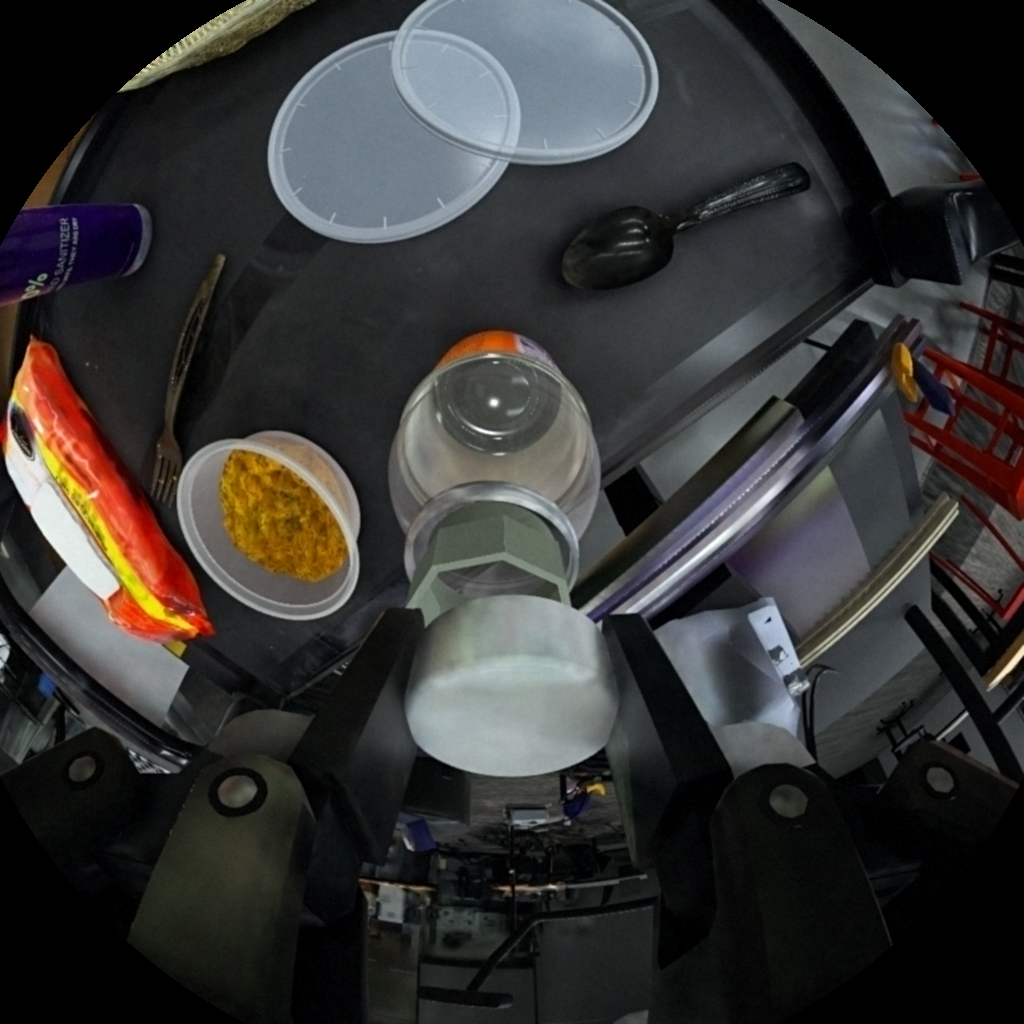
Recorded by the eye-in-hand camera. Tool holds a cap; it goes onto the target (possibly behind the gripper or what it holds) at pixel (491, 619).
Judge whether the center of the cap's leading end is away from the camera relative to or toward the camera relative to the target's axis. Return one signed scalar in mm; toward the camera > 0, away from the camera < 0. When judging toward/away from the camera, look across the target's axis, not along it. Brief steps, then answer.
Leading end at (512, 668), target at (491, 619)
Gap along the axis ≈ 4.2 mm
Pushed straight on, it lands at (511, 650)
Its miss has a component of 31.0 px away from the camera
Scale that way ≈ 3.61 px/mm
Offset = 31.0 / 3.61 = 8.6 mm
So: -8.6

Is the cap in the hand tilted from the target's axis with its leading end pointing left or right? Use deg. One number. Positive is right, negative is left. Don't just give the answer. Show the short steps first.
Leading end at (512, 668)
10 mm back along its center line: (512, 715)
If it were straight, that would be at (513, 717)
The difference has a component of 0.6 px left
At about 6.28 px/mm, that's 0.6 / 6.28 = 0.1 mm
Its tail end leans asin(0.1 / 10) = 1° that way, so its leading end points right
So: +1

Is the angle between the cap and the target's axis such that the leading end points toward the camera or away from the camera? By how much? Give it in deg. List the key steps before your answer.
If it were straight, the cap would be seen about 55° from end-on
It's seen about 50° from end-on
Its tail end leans 55 - 50 = 5° toward the camera, so its leading end points away from the camera
So: away, 5 degrees

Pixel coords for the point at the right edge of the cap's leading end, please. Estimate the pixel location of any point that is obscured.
(608, 665)

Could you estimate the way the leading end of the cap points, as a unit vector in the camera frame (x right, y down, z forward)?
[-0.01, -0.46, 0.89]

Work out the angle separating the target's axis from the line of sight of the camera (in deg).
48 degrees
